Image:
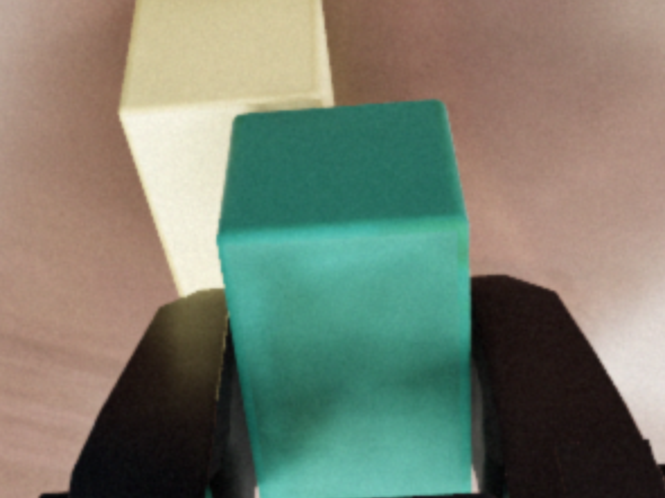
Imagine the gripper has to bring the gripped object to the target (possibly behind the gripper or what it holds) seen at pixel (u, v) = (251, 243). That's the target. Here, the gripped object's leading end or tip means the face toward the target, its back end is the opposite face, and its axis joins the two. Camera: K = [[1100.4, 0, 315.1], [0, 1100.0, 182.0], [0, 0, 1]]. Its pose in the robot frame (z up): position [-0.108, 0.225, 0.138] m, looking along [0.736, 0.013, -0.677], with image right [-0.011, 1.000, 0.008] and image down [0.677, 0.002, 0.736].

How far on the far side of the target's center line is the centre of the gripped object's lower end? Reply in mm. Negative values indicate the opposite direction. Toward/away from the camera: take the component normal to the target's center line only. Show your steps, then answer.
Leading end at (352, 278), target at (251, 243)
Gap along the axis ≈ 9.0 mm
Pushed straight on, it lands at (351, 232)
Its miss has a component of 11.0 px to the near side
Scale that way ≈ 4.09 px/mm
Offset = 11.0 / 4.09 = 2.7 mm
=> -2.7
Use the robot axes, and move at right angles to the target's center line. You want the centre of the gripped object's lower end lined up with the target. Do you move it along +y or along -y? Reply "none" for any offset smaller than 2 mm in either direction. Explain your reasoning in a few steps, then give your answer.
Move right ≈ -15.5 mm, along [0.00, 1.00, 0.00]
Move to the far side ≈ 2.7 mm, along [1.00, 0.00, 0.00]
y: -15.5 × 1.0 + 2.7 × 0.0 = -15.5 mm
=> -y
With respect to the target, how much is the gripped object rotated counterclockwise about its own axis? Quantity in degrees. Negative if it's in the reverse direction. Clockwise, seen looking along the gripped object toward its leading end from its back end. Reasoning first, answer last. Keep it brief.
Across its leading end, its midline runs from (256, 285) to (449, 272)
Matched to the target, that would run from (256, 286) to (449, 270)
So it's rolled about 1° clockwise
=> -1
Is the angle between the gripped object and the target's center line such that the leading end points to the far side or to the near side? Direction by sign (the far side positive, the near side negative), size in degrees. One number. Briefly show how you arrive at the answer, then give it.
Leading end at (352, 278)
20 mm back along its center line: (356, 371)
If it were straight, that would be at (357, 394)
The difference has a component of 19.1 px to the near side
At about 3.99 px/mm, that's 19.1 / 3.99 = 4.8 mm
Its back end leans asin(4.8 / 20) = 14° that way, so its leading end points to the far side
=> 14
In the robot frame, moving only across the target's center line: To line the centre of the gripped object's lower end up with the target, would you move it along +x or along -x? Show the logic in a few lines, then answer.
Move right ≈ -15.5 mm, along [0.00, 1.00, 0.00]
Move to the far side ≈ 2.7 mm, along [1.00, 0.00, 0.00]
x: -15.5 × 0.0 + 2.7 × 1.0 = 2.7 mm
=> +x
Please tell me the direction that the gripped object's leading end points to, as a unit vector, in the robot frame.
[0.24, 0.01, -0.97]
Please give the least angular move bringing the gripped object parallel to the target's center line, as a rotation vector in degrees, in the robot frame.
[-1, 14, 0]
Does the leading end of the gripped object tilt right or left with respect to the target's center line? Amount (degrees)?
1° right
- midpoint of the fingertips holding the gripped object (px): (354, 322)
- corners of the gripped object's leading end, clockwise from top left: (230, 110), (445, 94), (453, 417), (277, 427)
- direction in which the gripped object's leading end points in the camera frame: [0.00, -0.55, 0.83]
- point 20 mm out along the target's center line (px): (247, 350)
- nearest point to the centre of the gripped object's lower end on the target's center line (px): (249, 289)
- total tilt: 14°
